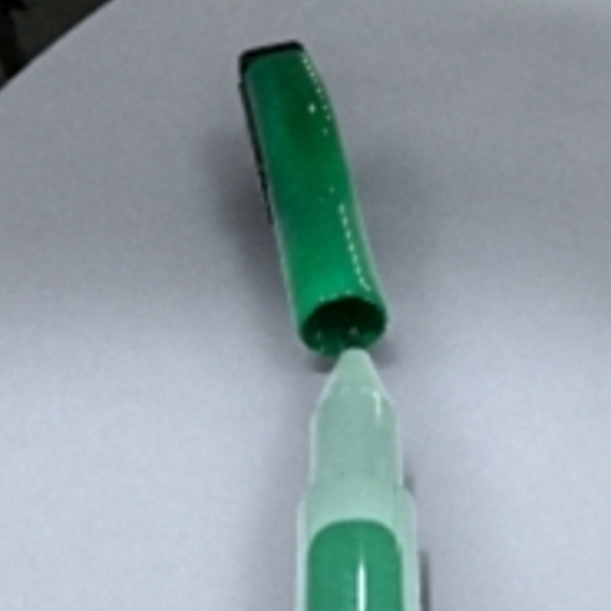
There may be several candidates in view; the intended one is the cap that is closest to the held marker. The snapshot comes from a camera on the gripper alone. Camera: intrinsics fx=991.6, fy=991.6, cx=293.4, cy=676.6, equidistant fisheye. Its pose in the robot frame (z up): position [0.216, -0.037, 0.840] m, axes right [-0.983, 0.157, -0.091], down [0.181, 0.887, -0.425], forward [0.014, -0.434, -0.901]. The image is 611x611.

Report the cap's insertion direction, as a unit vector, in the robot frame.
[0.00, -1.00, 0.04]
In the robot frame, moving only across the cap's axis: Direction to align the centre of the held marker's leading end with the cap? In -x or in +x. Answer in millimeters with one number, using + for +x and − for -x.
1
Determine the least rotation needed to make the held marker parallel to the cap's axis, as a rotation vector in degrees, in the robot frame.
[-7, 0, 10]
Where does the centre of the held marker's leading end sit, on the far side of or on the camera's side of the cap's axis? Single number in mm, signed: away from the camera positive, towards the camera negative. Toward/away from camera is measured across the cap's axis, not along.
-3
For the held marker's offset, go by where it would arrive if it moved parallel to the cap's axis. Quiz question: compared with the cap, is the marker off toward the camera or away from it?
Toward it
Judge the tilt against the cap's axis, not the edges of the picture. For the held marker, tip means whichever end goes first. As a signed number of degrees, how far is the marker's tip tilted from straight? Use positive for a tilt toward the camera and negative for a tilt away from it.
-8.0°
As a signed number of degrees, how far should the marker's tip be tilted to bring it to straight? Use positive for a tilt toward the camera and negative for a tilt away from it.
+8.0°
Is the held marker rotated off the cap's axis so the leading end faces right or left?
right
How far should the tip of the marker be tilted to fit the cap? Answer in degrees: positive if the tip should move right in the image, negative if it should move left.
-9.1°
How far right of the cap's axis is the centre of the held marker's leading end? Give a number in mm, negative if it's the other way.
1
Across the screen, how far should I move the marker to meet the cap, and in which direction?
1 mm to the left
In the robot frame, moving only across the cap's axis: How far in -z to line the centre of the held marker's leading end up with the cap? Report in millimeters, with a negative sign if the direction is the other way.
3
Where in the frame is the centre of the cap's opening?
[343, 326]
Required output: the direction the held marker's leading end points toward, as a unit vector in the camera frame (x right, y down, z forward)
[0.02, -0.87, 0.49]
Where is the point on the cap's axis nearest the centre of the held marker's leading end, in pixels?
[349, 346]
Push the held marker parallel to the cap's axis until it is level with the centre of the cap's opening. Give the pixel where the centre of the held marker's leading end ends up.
[347, 307]
